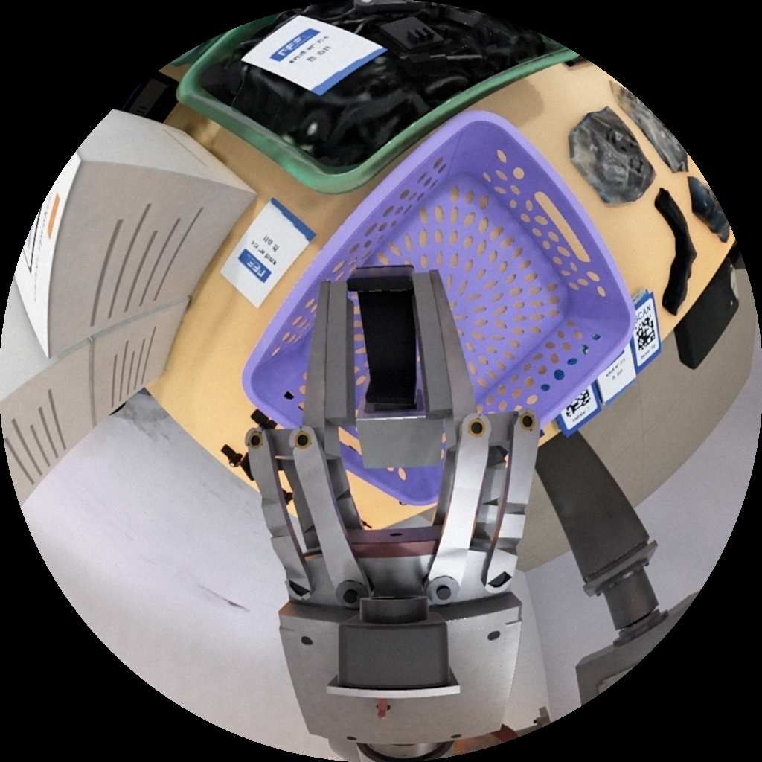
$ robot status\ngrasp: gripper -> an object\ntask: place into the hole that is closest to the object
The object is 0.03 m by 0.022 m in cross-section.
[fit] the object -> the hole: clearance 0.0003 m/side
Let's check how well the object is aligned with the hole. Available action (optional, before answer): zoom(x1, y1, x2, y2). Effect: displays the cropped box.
zoom(280, 220, 490, 430)
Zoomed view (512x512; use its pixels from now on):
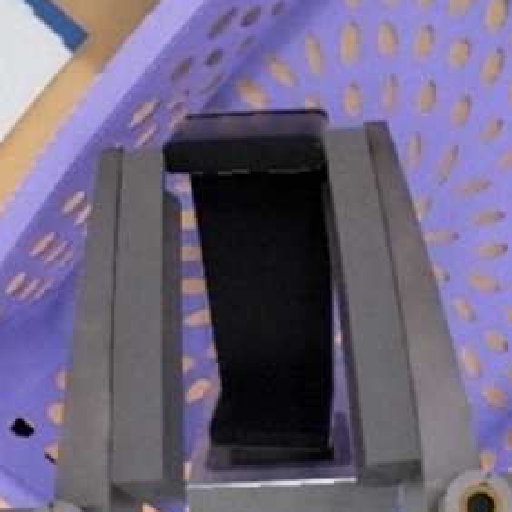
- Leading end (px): [274, 421]
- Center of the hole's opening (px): [278, 440]
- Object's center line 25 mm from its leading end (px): [267, 340]
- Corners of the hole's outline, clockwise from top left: [225, 421], [333, 416], [339, 460], [217, 466]
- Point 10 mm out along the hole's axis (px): [276, 407]
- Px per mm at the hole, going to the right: 3.8
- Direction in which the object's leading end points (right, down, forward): [0.09, 0.77, 0.63]
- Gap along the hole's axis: 8 mm
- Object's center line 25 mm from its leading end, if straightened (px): [267, 329]
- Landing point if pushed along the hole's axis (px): [276, 449]
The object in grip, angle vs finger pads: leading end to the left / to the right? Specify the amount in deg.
1° left
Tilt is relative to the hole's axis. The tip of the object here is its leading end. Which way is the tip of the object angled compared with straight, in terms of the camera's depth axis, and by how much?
Away from the camera, 12°
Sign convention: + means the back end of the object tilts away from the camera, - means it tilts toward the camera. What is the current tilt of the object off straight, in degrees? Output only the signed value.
-12
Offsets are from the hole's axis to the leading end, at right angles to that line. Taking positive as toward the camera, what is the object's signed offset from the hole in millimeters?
+5 mm
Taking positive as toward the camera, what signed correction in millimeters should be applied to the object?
-5 mm
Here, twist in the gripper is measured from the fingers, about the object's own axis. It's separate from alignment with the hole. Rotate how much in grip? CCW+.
+9°
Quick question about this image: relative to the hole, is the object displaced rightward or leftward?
It's displaced leftward.
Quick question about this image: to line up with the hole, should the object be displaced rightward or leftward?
It should be displaced rightward.
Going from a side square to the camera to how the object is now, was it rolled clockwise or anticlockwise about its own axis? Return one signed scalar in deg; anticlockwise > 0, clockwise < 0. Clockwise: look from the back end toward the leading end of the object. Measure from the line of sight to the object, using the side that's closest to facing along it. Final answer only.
-10
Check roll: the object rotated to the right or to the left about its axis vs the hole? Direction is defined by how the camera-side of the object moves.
Left
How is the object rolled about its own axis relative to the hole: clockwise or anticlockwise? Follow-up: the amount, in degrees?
7° clockwise
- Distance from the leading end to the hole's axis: 5 mm
